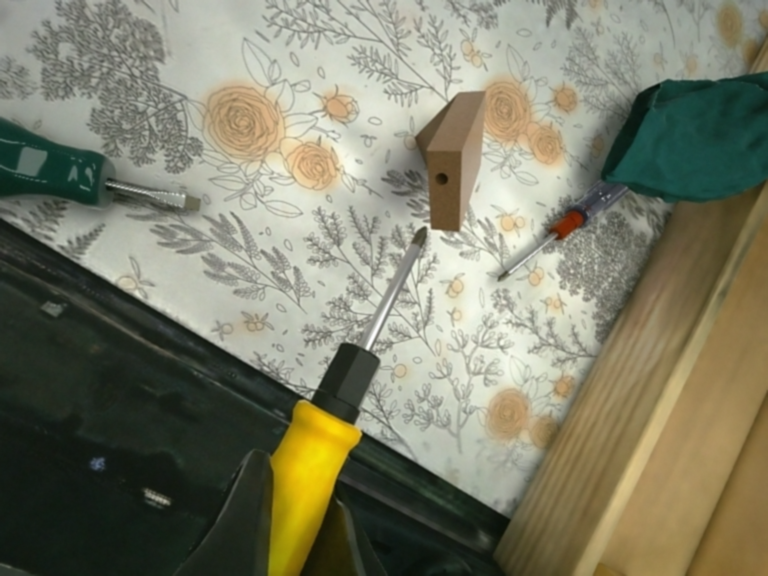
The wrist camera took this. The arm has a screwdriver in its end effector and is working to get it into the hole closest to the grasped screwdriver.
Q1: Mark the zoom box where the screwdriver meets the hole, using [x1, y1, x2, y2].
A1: [340, 140, 530, 330]
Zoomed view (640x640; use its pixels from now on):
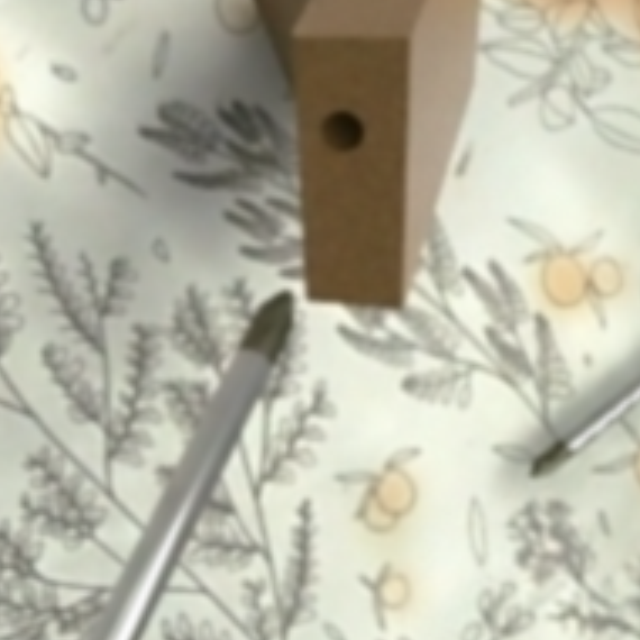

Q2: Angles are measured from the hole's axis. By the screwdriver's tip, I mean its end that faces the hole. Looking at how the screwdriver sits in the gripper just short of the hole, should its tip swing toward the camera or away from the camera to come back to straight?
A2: Its tip should swing 16° away from the camera.

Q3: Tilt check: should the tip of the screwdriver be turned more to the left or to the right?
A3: left

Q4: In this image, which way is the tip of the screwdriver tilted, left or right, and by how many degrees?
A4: Right, 3 degrees
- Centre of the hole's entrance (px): (342, 131)
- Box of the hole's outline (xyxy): [320, 110, 364, 151]
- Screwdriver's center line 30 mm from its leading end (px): (157, 552)
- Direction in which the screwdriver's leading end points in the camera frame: [0.43, -0.83, 0.37]
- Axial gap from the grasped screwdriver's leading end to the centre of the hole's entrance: 29.2 mm
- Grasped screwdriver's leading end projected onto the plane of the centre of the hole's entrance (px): (354, 137)
